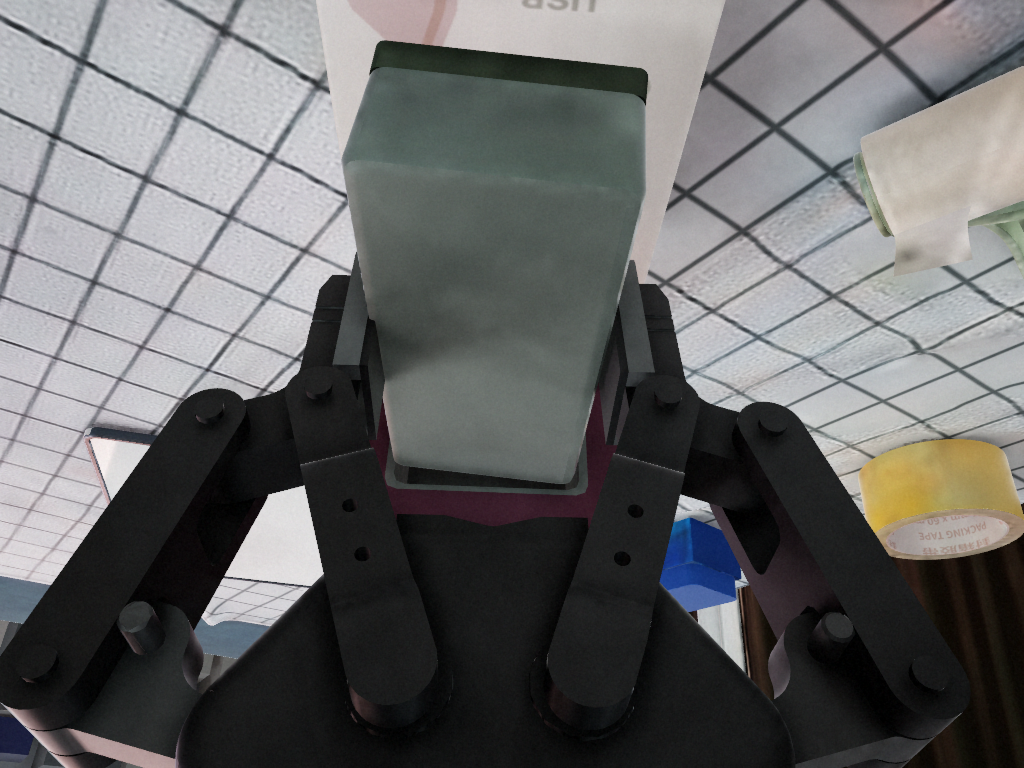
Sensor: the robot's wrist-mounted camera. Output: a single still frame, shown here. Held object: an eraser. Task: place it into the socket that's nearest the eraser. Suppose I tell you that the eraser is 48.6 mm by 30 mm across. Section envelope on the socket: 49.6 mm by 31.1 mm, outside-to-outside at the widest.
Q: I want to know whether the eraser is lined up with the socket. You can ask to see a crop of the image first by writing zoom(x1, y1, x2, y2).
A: zoom(200, 20, 790, 610)
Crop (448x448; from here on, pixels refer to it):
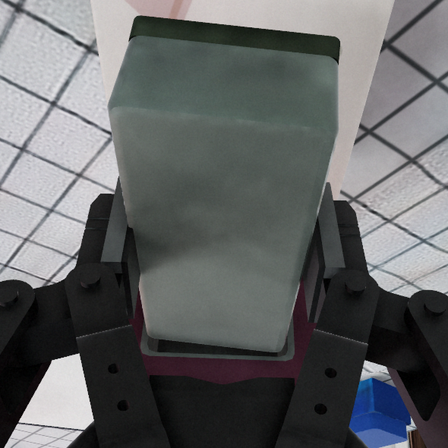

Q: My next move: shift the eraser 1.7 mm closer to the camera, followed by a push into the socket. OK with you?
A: No. Roll the eraser 4.9° counterclockwise, as seen from its rear end. Then make that move, and push it straight in.

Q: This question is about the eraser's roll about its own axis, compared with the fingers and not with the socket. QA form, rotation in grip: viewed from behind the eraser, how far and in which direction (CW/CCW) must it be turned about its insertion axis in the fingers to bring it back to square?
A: 6.0° CCW

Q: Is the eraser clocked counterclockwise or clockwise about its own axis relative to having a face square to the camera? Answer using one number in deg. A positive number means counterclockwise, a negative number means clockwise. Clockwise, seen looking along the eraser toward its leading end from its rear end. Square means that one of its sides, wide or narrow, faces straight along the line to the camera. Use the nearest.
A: -4.8

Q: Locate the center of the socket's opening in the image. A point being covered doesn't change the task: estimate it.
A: [219, 315]

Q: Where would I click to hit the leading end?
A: [219, 310]

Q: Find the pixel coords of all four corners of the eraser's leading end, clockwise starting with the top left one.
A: [162, 268], [286, 283], [280, 354], [148, 339]

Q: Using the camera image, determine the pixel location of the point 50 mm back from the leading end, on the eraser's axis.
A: [222, 231]

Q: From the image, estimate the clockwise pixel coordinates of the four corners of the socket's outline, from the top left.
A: [154, 275], [286, 281], [288, 357], [146, 351]

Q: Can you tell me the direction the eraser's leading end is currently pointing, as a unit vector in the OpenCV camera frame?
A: [-0.04, 0.52, 0.86]

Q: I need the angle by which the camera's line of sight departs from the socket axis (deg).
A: 27.4°

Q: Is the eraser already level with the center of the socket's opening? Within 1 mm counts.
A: yes

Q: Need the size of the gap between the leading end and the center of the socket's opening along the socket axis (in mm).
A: 0.5 mm

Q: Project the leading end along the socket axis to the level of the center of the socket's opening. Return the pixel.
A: [219, 310]

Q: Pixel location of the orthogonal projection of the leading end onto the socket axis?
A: [219, 314]
